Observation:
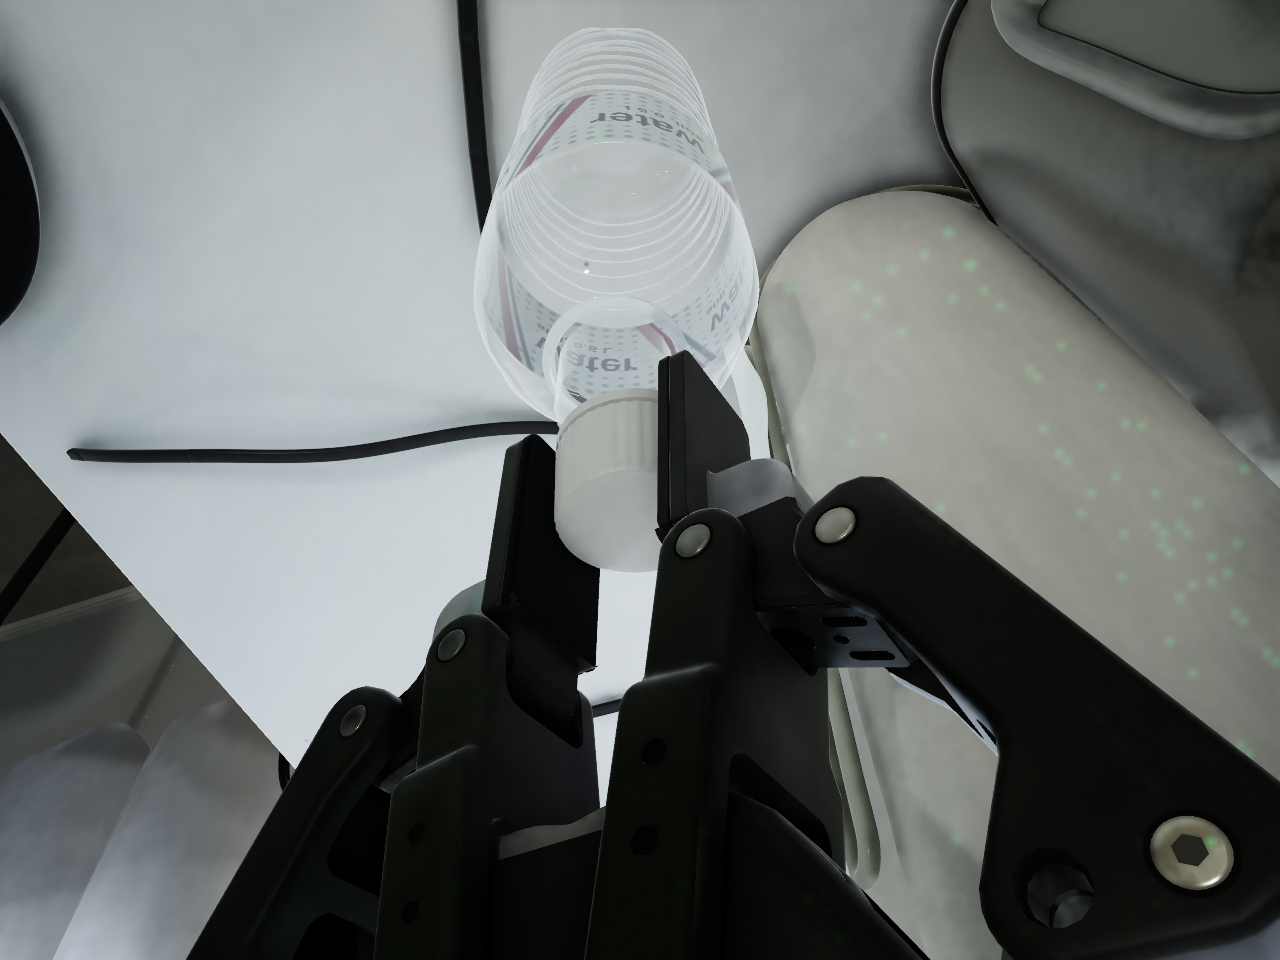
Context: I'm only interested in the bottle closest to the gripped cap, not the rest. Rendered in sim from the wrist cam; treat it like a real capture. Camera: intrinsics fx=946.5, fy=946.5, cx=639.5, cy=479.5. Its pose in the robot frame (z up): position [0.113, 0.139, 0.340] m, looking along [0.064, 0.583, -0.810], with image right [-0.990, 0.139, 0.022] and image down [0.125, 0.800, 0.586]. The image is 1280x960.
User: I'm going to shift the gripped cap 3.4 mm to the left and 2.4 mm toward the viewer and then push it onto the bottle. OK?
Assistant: Not yet. Tilt the gripped cap's rear end 11° toward the viewer, pivoting on its leading end. Then make that move, and guide it straight on.

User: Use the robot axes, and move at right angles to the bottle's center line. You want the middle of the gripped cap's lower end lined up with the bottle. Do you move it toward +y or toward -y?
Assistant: -y

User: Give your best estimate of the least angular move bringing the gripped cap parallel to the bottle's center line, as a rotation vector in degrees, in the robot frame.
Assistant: [11, -1, 0]

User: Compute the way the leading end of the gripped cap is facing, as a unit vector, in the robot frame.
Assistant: [-0.02, -0.19, -0.98]
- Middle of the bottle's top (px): [615, 409]
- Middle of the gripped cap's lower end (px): [634, 447]
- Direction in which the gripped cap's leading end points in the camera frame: [-0.03, -0.73, 0.69]

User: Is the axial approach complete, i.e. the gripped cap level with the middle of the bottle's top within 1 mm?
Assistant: No
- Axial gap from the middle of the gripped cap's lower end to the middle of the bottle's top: 8.7 mm
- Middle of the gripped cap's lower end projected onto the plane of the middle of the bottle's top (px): [633, 420]
